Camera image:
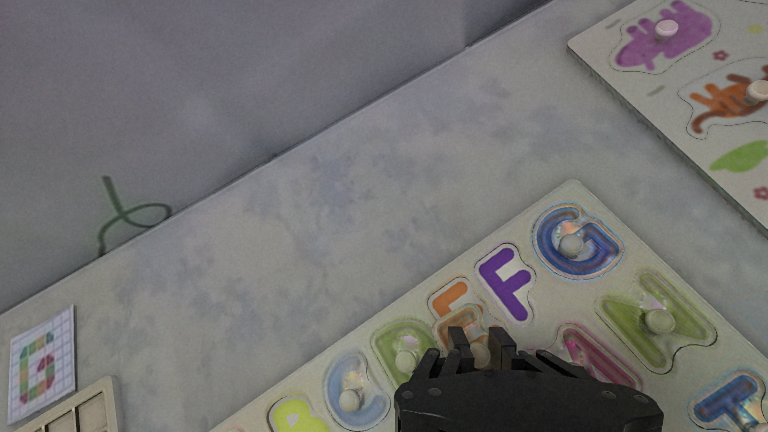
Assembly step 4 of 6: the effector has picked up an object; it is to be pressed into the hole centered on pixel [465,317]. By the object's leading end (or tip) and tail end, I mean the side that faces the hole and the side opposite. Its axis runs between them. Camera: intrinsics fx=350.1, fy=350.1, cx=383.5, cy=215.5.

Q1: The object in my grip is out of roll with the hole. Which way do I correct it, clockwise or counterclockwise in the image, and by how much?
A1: Counterclockwise, by 4°.
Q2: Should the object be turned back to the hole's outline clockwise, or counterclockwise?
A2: counterclockwise
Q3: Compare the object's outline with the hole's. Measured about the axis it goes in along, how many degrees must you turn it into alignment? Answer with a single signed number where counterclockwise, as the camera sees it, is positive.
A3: +4 degrees
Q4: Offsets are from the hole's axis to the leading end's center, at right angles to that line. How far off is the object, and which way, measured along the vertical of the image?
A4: 18 mm toward the bottom
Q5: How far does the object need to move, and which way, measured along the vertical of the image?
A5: 18 mm toward the top
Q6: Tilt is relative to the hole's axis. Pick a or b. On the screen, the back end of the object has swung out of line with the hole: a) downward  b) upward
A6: b
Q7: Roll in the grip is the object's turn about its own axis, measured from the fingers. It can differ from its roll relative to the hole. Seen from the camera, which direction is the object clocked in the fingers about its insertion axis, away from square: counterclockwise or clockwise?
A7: counterclockwise
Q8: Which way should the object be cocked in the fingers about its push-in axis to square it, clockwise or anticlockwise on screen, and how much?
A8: clockwise, 31°
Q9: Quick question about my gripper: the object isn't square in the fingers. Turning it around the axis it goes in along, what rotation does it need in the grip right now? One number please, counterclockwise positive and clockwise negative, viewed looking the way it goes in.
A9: -31°
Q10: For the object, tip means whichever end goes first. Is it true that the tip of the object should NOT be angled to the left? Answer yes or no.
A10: yes
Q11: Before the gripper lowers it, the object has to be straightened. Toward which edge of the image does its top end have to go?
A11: Left
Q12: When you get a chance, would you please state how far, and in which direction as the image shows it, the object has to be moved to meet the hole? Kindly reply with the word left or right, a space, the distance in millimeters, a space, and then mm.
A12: left 4 mm
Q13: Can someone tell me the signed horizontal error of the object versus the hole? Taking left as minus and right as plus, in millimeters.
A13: +4 mm
